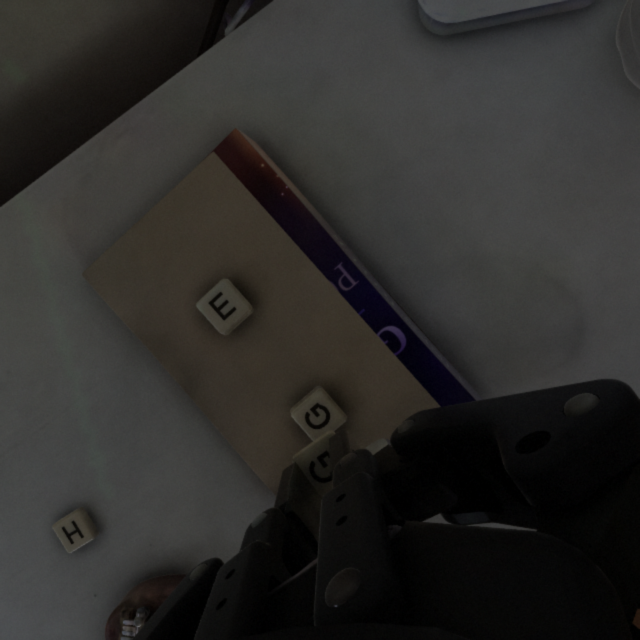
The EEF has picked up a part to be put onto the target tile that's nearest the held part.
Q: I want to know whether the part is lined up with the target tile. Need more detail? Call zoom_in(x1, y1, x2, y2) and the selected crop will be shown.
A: zoom_in(230, 370, 400, 540)
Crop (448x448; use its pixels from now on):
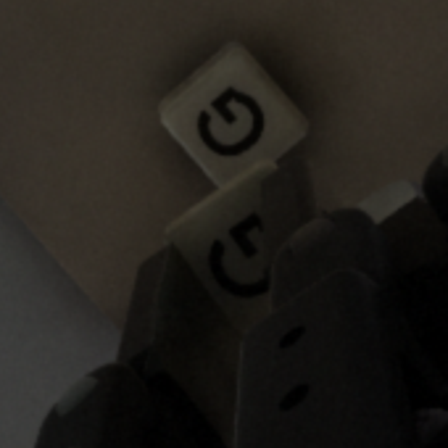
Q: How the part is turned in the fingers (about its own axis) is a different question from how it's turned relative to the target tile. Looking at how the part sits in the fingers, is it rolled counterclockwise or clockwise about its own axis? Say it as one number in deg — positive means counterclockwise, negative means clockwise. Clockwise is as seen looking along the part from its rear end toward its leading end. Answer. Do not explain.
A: 0
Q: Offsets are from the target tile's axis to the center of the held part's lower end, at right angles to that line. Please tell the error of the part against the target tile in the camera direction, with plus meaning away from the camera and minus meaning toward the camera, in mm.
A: +7.3 mm
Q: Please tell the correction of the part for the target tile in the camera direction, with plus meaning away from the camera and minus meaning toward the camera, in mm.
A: -7.3 mm
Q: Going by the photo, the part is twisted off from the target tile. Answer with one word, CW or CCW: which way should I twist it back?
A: CCW
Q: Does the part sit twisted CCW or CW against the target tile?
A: It sits twisted 6° CW.
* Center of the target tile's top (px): x=233, y=125
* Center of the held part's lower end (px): x=253, y=243
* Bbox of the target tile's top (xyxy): [156, 47, 312, 202]
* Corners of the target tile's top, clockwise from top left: x=156, y=119, x=238, y=47, x=312, y=131, x=228, y=202
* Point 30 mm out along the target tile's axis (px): x=219, y=179
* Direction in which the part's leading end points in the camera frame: [0.00, -0.03, 1.00]
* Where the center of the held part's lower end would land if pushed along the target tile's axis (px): x=263, y=173
